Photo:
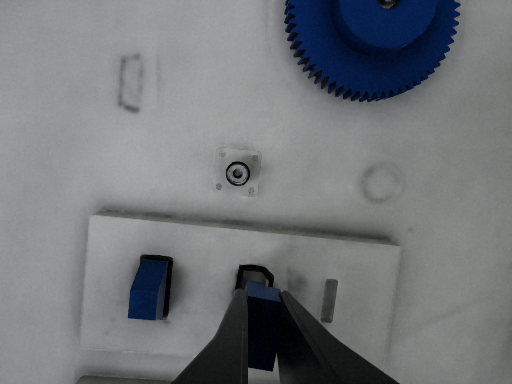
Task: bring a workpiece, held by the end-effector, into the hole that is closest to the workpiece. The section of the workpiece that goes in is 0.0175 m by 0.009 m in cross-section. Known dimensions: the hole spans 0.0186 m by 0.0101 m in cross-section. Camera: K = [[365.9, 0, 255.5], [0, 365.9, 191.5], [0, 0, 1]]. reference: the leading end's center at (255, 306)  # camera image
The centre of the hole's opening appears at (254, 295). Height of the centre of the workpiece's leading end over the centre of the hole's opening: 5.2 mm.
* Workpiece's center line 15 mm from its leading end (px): (258, 321)
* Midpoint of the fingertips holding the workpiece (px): (258, 298)
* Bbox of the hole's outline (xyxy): [238, 270, 268, 319]
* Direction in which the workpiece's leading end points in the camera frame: [-0.07, -0.02, 1.00]
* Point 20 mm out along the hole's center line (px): (258, 318)
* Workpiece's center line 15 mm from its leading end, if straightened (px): (258, 324)
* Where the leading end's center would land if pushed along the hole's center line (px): (254, 300)
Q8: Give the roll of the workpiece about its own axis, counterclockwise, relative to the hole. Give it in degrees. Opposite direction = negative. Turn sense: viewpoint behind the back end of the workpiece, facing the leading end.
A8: -5
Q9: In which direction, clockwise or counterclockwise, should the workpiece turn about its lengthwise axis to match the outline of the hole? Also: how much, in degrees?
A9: 5° counterclockwise
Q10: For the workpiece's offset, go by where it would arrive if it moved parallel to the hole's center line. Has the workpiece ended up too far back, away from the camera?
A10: Yes
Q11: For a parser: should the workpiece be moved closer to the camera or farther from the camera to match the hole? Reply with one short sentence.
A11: It should be moved closer to the camera.
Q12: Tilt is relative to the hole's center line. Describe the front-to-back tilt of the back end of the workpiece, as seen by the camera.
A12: Leaning toward the camera
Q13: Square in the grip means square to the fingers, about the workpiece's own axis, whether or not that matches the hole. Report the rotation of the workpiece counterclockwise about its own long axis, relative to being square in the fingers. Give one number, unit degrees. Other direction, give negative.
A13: -8
